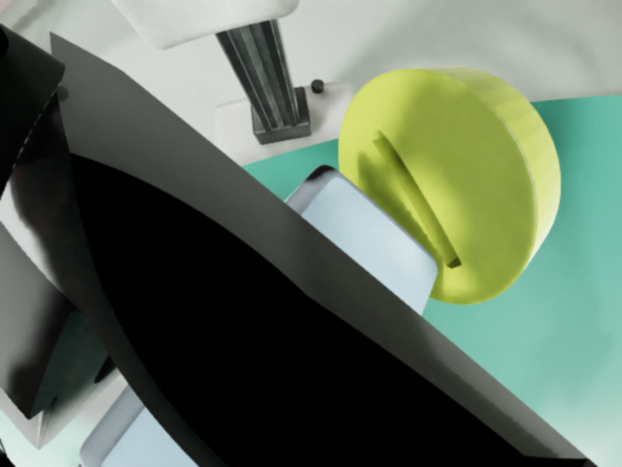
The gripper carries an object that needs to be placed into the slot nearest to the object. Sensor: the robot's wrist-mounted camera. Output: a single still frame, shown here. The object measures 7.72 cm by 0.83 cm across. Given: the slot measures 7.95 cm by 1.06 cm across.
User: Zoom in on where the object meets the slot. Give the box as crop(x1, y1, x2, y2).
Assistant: crop(240, 70, 530, 360)
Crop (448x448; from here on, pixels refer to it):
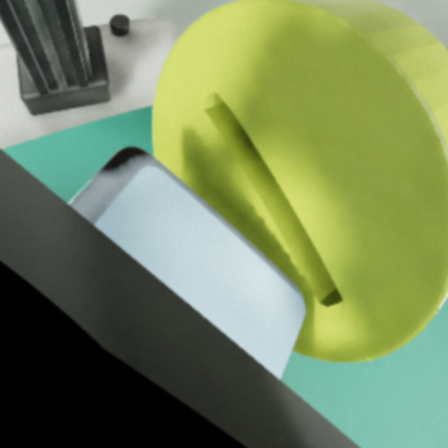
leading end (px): [221, 223]
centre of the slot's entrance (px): [273, 197]
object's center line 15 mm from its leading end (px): [202, 255]
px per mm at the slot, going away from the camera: 2.2
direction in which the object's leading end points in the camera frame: [0.52, -0.67, 0.53]
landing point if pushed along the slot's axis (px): [257, 203]
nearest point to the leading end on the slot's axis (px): [237, 218]
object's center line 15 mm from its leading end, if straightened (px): [186, 242]
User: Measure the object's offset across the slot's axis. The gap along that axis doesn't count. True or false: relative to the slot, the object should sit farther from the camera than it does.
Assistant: False
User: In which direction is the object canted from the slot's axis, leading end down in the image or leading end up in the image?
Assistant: up
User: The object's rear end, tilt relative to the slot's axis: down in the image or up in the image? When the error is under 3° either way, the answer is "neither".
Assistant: down
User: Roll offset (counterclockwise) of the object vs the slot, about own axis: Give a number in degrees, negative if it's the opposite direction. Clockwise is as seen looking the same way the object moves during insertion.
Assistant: +1.0
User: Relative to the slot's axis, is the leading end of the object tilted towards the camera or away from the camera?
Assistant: away
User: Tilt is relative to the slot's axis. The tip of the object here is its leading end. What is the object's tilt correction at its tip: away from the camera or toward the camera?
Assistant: The tip needs 9.5° toward the camera.
